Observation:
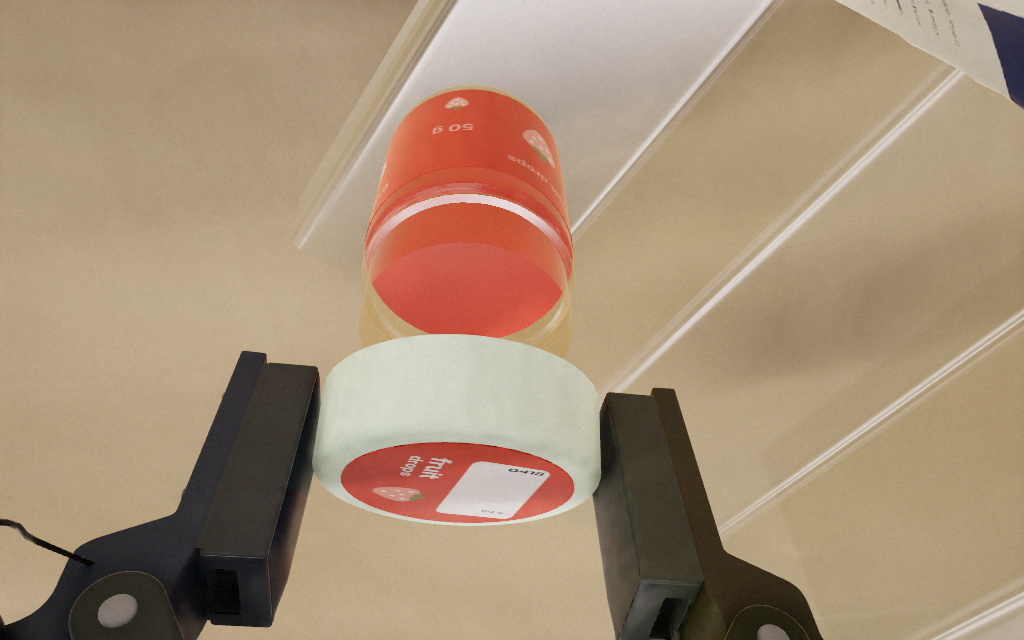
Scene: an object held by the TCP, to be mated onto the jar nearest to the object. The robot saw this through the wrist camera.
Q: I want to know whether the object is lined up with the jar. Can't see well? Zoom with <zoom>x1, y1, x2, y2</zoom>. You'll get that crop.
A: <zoom>200, 130, 690, 620</zoom>
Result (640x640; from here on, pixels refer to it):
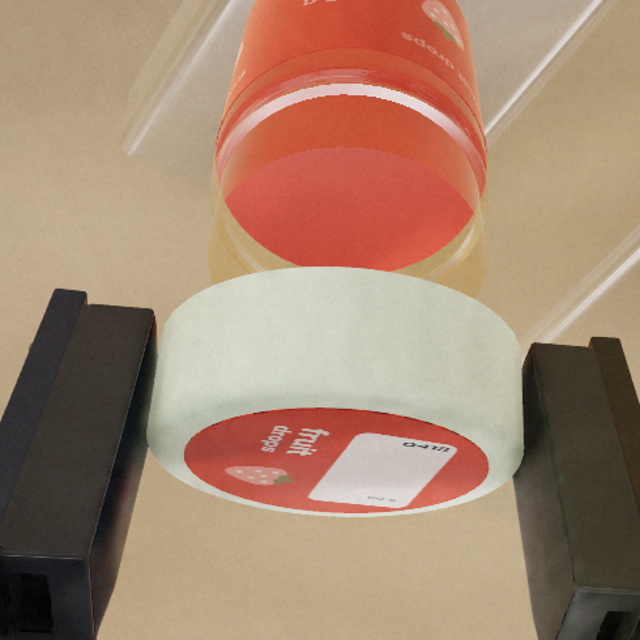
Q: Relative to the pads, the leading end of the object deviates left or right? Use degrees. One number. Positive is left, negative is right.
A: 0
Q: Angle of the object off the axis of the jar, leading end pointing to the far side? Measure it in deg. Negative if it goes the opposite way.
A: -20
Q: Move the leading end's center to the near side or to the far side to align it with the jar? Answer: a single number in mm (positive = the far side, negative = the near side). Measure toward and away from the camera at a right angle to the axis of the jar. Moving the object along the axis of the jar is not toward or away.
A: -2.4
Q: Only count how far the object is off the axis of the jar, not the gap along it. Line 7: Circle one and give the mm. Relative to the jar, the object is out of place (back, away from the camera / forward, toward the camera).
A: Back, away from the camera, 2.4 mm
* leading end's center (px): (342, 355)
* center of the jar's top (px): (347, 265)
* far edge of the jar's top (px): (341, 365)
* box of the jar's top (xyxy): [207, 146, 485, 364]
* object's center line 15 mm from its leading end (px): (337, 447)
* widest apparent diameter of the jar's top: 279 px
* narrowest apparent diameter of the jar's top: 217 px
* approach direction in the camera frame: [-0.01, -0.61, 0.79]
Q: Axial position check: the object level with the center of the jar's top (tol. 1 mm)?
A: no
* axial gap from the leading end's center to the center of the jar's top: 19.4 mm
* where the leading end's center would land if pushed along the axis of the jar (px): (347, 276)
